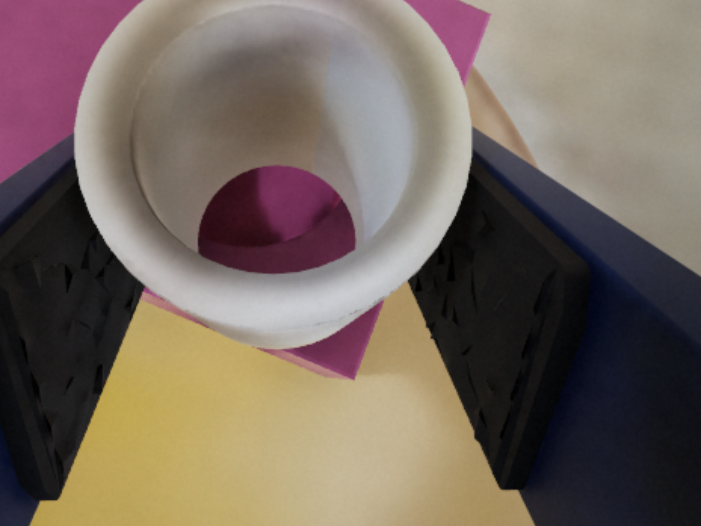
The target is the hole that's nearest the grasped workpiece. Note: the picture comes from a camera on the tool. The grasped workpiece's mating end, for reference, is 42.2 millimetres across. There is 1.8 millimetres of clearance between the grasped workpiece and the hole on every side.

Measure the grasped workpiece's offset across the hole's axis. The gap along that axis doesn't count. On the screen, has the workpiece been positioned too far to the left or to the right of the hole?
It has been positioned too far to the right.
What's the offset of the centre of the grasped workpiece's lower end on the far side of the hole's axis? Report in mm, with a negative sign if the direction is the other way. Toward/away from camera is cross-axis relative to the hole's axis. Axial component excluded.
-21.5
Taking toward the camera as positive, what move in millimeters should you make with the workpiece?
-21.5 mm
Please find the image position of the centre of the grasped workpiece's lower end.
(276, 239)
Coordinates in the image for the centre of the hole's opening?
(247, 138)
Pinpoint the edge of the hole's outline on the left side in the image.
(135, 123)
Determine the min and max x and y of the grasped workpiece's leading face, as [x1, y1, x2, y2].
[168, 139, 384, 348]
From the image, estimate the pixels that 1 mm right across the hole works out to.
4.9
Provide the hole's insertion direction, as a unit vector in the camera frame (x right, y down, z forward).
[-0.08, 0.18, 0.98]
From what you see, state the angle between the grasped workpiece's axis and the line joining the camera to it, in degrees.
14°
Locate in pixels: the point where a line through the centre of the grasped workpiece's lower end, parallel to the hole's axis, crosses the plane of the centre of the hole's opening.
(275, 244)
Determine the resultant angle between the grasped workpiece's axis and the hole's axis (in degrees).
4°
